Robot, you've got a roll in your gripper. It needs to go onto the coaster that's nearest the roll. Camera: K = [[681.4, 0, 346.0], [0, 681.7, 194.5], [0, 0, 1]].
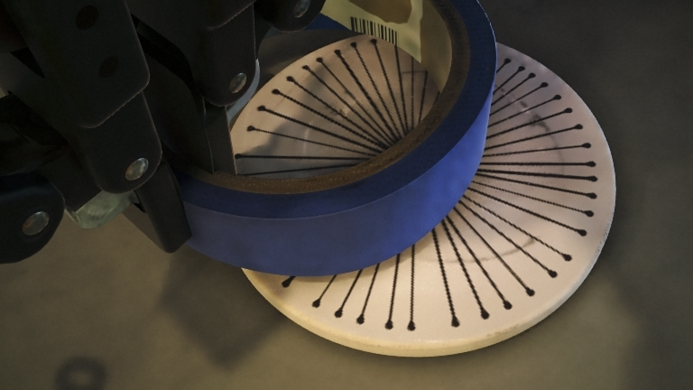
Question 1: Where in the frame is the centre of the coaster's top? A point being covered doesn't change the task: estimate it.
(411, 160)
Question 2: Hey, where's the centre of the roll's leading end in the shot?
(308, 122)
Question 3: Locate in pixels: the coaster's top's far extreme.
(392, 27)
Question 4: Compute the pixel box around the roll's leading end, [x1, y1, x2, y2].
[133, 6, 484, 277]
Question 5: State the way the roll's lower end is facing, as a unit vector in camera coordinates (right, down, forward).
[0.07, 0.57, 0.82]
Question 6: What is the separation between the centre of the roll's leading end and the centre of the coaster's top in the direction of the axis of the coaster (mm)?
5.6 mm
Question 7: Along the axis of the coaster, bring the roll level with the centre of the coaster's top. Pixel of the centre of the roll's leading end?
(310, 135)
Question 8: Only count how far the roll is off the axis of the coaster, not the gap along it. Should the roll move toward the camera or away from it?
toward
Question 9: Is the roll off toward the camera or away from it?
away
